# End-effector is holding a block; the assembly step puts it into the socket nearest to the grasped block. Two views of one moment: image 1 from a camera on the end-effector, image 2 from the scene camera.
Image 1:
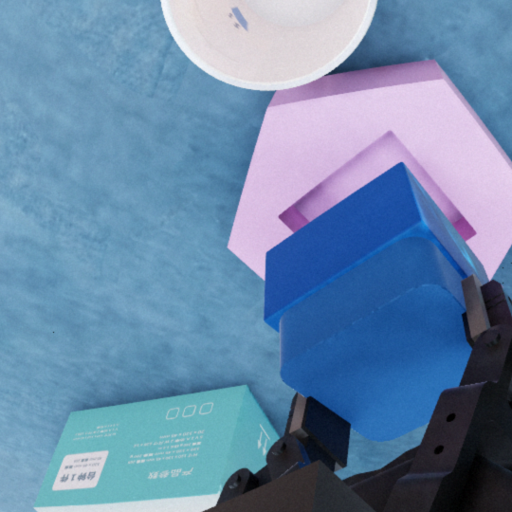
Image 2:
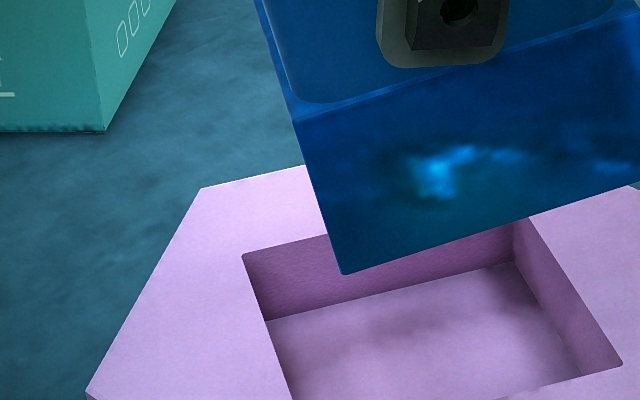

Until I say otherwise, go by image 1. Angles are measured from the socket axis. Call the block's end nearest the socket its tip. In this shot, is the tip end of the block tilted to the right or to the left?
It's tilted to the left.

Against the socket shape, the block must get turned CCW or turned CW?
CCW

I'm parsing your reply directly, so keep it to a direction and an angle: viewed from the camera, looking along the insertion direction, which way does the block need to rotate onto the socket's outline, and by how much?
counterclockwise 4°

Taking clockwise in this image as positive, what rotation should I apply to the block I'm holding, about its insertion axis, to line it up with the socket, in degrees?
-4°

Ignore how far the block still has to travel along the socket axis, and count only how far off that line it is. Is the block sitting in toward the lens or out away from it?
in

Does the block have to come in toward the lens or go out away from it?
out

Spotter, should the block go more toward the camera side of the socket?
No

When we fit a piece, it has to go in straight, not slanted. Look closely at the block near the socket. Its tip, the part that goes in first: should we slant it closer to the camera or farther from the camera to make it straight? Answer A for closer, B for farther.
B
